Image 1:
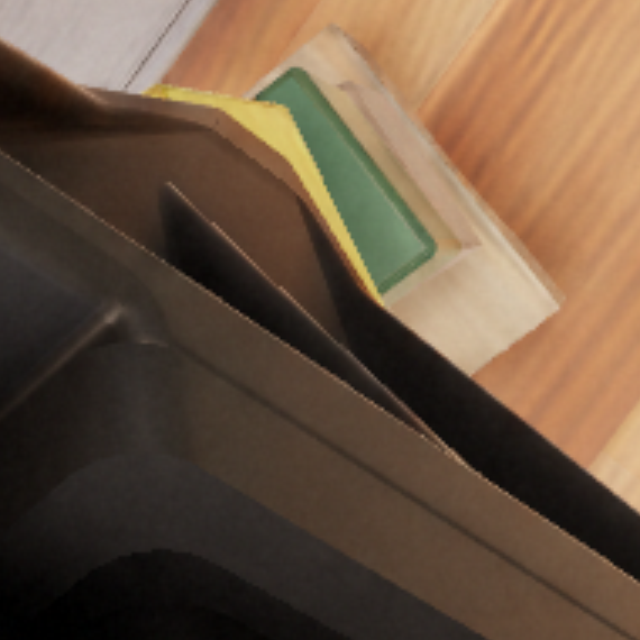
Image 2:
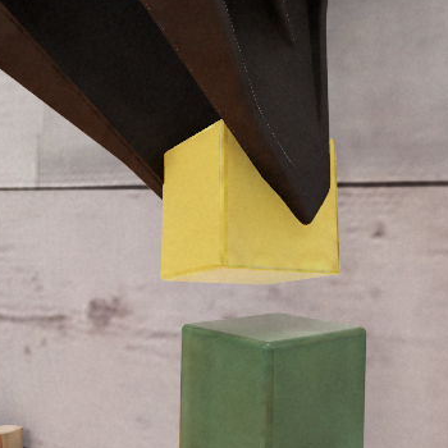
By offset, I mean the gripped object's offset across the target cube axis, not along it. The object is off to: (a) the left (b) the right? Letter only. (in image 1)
a

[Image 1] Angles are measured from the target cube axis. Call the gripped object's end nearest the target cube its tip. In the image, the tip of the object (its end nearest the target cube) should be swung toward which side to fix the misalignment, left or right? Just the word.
left

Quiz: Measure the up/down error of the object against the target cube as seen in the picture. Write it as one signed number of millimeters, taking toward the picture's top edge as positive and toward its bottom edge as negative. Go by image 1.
-5 mm

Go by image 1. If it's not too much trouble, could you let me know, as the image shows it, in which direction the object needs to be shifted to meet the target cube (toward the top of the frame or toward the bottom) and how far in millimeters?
Toward the top of the frame, 5 mm

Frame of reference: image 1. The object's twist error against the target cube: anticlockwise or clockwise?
The twist error is clockwise.

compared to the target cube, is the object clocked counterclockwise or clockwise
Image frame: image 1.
clockwise
